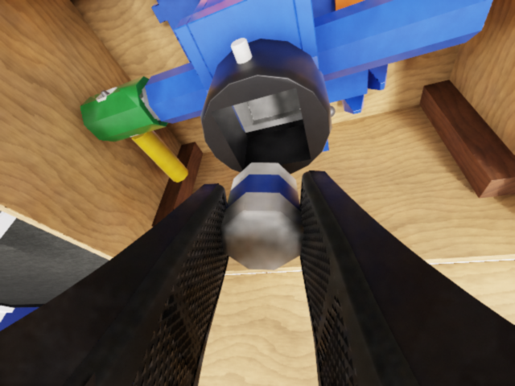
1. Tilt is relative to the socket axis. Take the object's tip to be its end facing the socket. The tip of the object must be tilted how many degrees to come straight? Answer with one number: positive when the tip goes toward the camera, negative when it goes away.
+19°

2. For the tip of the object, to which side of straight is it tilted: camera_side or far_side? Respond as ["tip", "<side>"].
["tip", "far_side"]

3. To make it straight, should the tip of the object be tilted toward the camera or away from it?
The tip should be tilted 19° toward the camera.

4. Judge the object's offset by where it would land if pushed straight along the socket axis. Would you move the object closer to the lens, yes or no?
Yes

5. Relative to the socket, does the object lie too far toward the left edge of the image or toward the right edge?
It lies too far toward the right edge.
